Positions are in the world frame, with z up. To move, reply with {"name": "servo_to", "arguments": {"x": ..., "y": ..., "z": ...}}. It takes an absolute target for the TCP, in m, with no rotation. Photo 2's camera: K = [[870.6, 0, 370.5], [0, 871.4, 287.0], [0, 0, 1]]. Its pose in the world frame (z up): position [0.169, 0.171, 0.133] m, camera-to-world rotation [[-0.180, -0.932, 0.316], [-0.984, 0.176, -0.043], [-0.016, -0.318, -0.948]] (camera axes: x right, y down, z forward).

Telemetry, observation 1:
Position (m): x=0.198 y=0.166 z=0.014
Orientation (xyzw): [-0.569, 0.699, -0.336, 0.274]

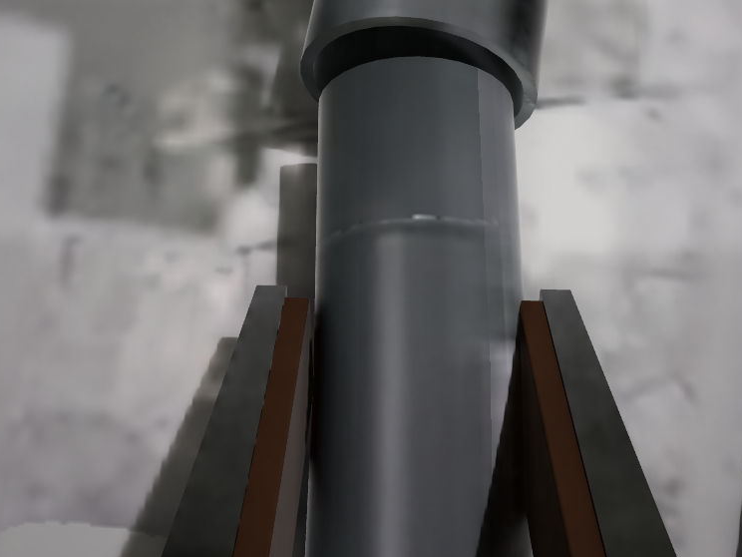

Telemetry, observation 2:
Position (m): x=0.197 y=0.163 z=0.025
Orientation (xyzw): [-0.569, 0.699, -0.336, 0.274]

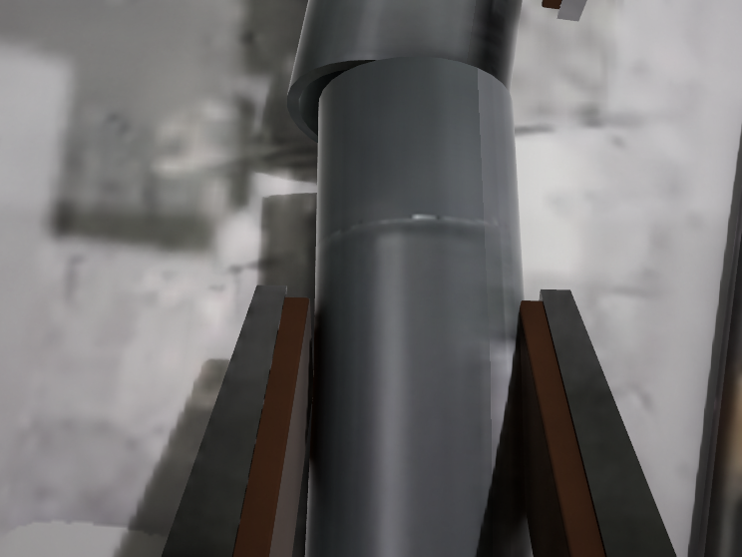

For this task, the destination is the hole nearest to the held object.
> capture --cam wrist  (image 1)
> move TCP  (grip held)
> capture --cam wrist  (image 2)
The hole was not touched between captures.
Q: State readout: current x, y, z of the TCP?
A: x=0.197 y=0.163 z=0.025

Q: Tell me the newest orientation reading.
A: [-0.569, 0.699, -0.336, 0.274]

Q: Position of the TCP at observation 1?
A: x=0.198 y=0.166 z=0.014
